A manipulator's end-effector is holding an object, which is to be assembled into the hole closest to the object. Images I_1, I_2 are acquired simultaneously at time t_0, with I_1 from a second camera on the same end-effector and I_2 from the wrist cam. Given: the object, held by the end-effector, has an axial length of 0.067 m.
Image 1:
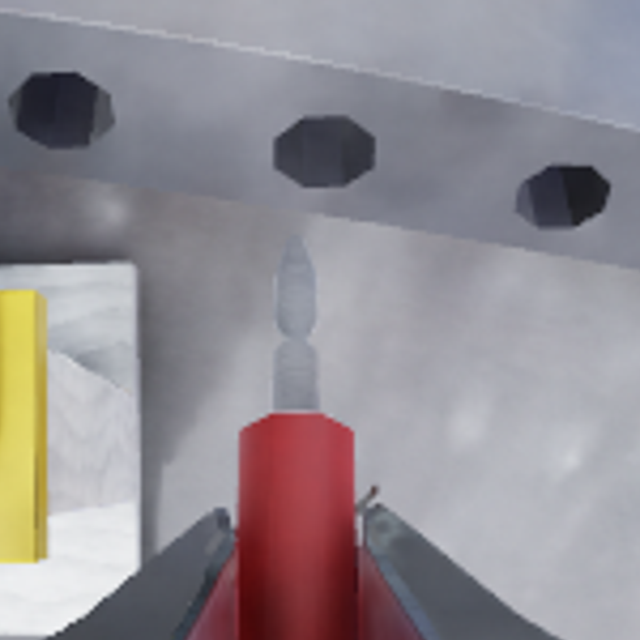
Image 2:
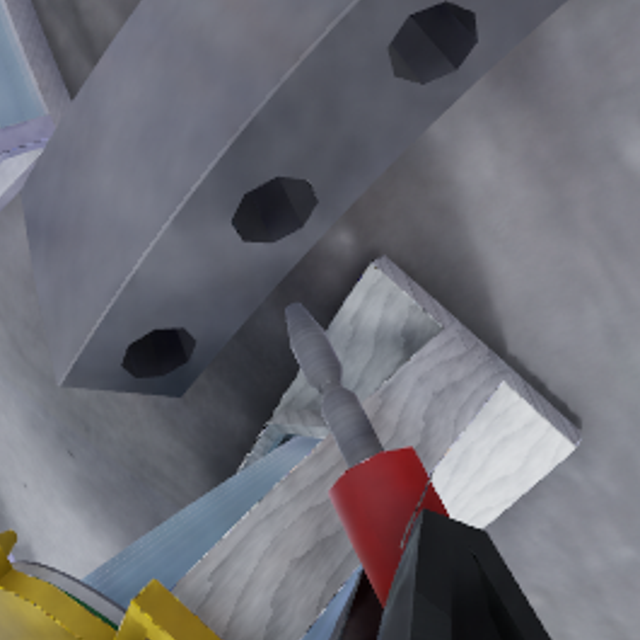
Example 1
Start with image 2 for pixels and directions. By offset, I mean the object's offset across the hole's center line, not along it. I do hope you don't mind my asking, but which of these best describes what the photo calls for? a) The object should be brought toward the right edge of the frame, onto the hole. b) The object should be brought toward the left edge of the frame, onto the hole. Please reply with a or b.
a
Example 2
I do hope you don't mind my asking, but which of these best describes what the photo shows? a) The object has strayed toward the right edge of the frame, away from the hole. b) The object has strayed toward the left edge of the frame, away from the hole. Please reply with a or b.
b
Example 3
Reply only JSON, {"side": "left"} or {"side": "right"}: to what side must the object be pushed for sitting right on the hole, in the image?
{"side": "right"}
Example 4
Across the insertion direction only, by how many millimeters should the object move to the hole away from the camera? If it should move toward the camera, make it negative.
-2.5 mm
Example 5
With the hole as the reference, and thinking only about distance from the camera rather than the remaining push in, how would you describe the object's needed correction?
Closer to the camera
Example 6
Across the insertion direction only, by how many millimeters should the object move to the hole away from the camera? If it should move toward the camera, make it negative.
-2.5 mm
